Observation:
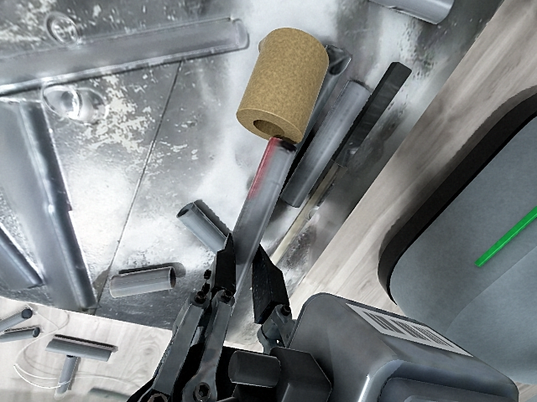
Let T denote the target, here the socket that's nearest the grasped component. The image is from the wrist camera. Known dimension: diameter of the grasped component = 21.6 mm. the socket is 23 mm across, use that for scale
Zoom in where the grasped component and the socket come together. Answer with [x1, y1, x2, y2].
[200, 70, 370, 240]
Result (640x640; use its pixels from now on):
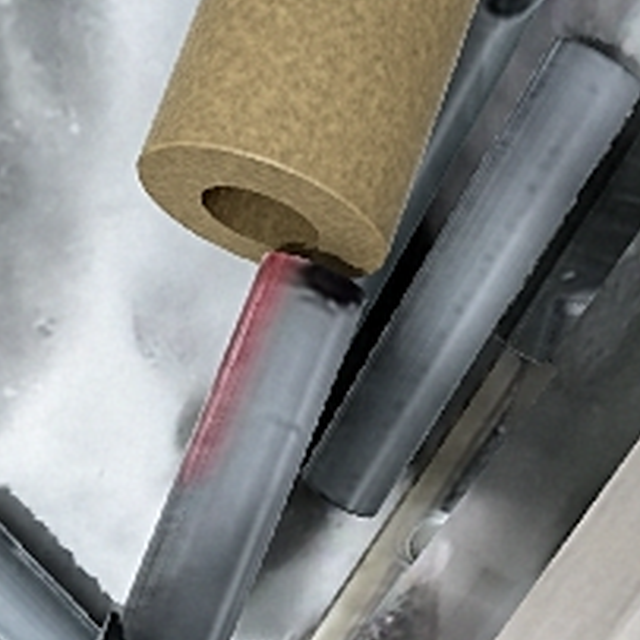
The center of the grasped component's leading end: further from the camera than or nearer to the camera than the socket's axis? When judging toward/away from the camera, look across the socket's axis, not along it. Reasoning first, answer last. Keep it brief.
Leading end at (315, 277), socket at (260, 219)
Gap along the axis ≈ 3.4 mm
Pushed straight in, it lands at (320, 262)
Its miss has a component of 17.7 px further from the camera
Scale that way ≈ 1.9 px/mm
Offset = 17.7 / 1.9 = 9.3 mm
Answer: further
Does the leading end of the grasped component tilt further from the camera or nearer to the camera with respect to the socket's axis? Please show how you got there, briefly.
If it were straight, the grasped component would be seen about 71° from end-on
It's seen about 77° from end-on
Its back end leans 77 - 71 = 6° further from the camera, so its leading end points nearer to the camera
Answer: nearer
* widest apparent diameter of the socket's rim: 127 px
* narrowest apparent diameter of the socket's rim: 47 px
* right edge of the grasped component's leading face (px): (366, 299)
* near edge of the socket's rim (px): (266, 195)
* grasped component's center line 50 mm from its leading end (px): (219, 517)
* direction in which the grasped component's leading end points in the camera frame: [0.37, -0.93, 0.00]
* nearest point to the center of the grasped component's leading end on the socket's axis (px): (254, 236)
